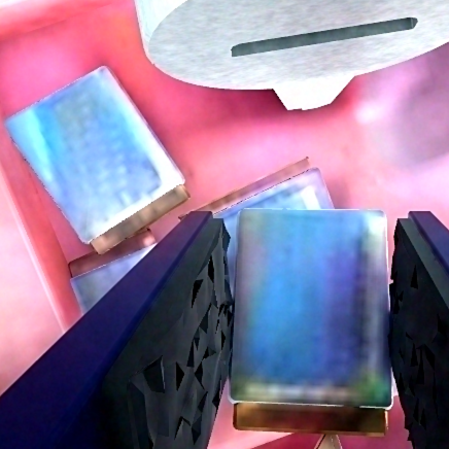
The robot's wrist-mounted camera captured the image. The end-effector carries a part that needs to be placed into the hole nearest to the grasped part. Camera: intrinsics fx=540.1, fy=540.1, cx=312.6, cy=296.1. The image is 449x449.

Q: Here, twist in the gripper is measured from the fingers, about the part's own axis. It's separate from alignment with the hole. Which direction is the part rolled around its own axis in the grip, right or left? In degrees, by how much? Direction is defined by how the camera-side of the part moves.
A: Right, 7°
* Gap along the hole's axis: 25.7 mm
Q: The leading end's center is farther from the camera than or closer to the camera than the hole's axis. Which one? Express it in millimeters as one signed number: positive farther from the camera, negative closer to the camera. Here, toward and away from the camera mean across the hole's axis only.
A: 10.3
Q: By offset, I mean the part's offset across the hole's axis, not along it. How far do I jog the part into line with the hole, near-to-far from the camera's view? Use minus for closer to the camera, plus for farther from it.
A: -10.3 mm
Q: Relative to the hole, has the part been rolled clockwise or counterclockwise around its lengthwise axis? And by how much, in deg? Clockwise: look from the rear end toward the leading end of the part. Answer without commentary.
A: Clockwise, 5°
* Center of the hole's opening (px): (324, 36)
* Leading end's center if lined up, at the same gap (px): (349, 198)
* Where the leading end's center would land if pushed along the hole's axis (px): (290, 63)
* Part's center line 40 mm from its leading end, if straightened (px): (347, 413)
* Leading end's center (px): (314, 207)
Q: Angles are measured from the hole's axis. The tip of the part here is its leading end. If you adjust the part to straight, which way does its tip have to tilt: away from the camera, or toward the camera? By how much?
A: Toward the camera, 21 degrees
